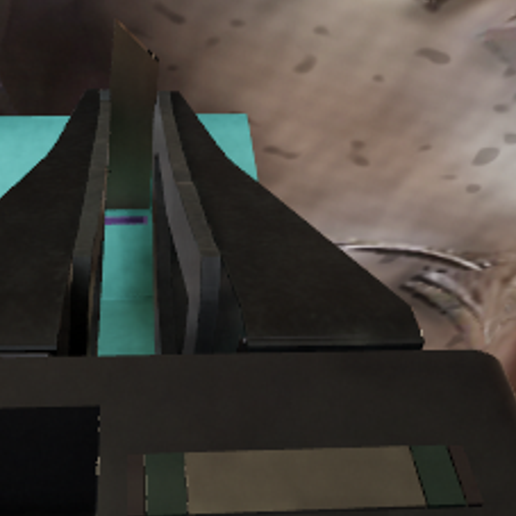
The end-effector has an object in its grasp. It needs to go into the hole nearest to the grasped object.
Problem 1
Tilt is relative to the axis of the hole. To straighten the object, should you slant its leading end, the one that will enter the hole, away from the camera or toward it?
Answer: toward
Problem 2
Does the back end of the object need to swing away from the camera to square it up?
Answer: Yes
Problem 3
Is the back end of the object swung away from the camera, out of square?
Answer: No
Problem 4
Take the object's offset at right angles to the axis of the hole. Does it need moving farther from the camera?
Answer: No.
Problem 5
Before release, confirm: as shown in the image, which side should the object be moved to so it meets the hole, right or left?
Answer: Left
